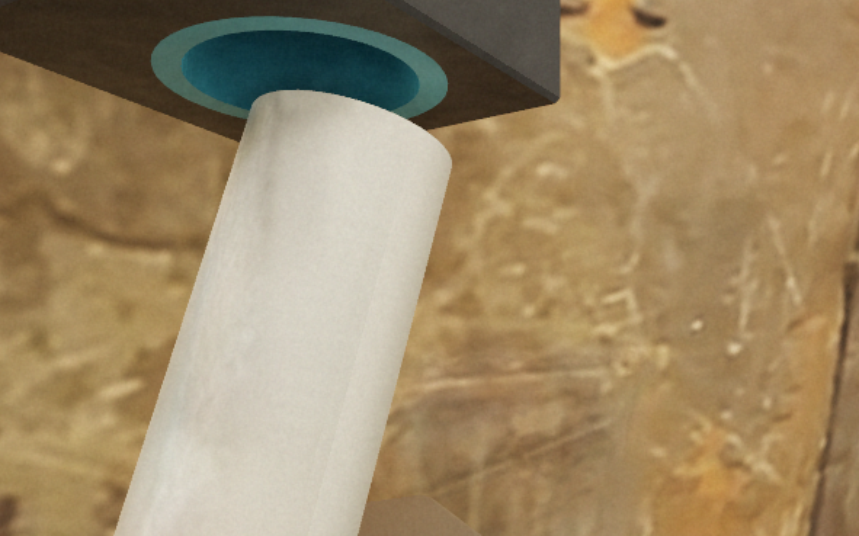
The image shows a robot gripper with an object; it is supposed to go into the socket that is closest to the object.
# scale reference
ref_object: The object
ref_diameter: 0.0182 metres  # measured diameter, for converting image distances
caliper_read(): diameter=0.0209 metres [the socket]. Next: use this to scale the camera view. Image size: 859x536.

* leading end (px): (352, 136)
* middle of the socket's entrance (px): (302, 79)
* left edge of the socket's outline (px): (181, 70)
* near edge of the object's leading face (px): (358, 99)
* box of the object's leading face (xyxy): [252, 89, 453, 176]
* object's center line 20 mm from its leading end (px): (288, 357)
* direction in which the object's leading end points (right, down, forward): [0.24, -0.93, 0.29]
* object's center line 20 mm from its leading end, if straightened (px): (339, 365)
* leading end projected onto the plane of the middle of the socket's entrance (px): (355, 84)
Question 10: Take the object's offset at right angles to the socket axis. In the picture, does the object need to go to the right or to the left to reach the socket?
It needs to go to the left.
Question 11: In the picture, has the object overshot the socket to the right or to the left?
It has overshot to the right.
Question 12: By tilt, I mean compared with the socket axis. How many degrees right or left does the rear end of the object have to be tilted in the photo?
12° right.
